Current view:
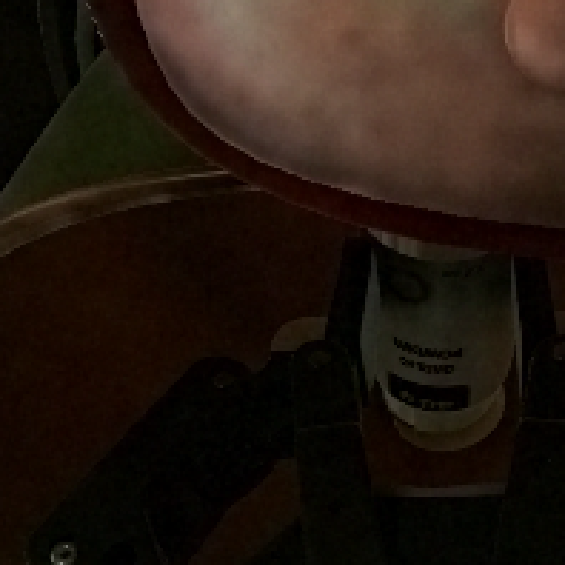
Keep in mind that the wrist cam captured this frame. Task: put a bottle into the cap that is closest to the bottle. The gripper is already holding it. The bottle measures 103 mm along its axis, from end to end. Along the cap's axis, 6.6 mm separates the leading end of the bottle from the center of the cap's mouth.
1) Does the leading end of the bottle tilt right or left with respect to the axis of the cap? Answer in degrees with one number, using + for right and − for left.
-8.0

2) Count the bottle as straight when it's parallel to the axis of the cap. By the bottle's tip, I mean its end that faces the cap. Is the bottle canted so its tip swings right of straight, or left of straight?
Left

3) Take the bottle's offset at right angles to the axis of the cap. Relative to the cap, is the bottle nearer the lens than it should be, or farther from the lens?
Nearer

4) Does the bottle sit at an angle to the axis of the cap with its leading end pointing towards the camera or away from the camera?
away

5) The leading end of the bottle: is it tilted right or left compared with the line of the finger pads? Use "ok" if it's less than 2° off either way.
left

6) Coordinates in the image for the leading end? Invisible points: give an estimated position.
x=440, y=383

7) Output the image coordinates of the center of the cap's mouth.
x=442, y=383

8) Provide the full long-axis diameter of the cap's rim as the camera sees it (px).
118 px

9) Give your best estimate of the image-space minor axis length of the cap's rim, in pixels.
89 px

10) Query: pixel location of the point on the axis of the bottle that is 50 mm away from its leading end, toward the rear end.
x=441, y=294

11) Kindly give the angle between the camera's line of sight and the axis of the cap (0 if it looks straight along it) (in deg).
40.0°

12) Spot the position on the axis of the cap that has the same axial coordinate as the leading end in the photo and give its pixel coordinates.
x=438, y=370

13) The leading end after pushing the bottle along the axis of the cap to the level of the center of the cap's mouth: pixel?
x=443, y=395
